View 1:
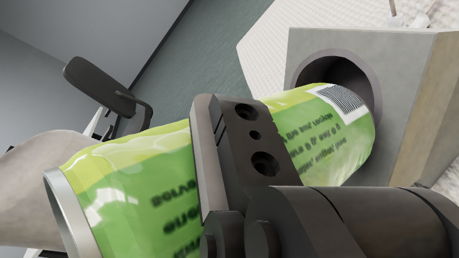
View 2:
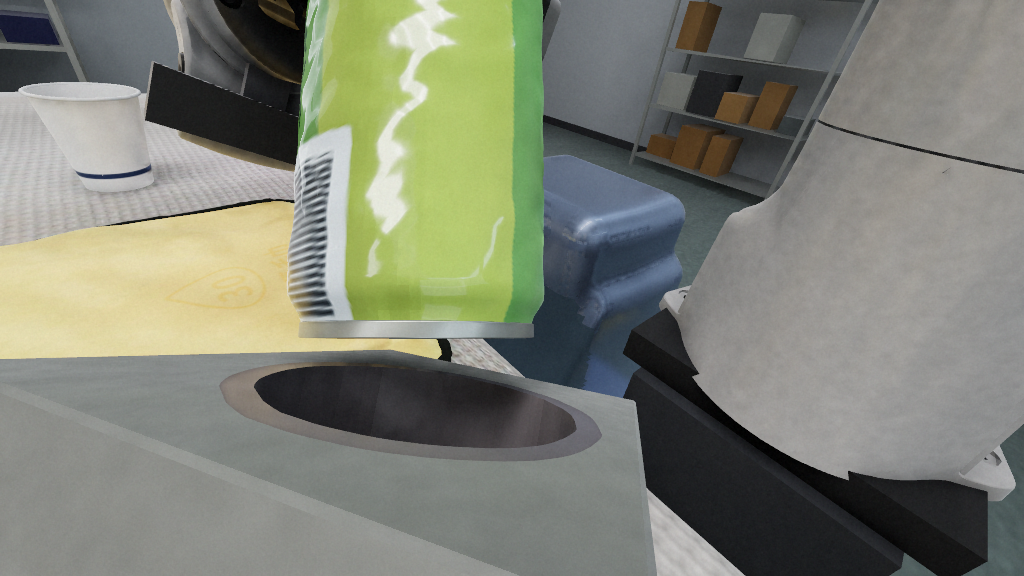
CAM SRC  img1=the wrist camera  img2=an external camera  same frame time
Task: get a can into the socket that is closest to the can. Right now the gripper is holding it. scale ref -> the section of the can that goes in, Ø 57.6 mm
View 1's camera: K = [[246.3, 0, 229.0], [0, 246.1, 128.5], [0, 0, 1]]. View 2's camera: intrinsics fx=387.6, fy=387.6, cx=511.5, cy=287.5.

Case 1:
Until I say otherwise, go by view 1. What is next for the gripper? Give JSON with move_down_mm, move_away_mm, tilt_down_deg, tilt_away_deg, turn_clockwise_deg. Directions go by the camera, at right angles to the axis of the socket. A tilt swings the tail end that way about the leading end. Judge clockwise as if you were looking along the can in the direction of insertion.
{"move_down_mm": -15.0, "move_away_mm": 2.0, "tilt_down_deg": -4, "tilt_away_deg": 9, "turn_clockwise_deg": 0}
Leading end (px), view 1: (328, 126)
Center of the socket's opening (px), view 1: (327, 101)
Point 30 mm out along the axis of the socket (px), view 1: (296, 110)
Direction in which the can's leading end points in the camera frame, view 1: [0.72, -0.26, 0.65]
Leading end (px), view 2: (423, 337)
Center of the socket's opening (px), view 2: (428, 395)
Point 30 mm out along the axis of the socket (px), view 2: (456, 246)
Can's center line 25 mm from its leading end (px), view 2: (426, 233)
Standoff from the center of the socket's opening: 9.9 mm
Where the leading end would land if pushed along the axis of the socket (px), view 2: (415, 379)
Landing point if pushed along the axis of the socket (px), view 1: (338, 122)
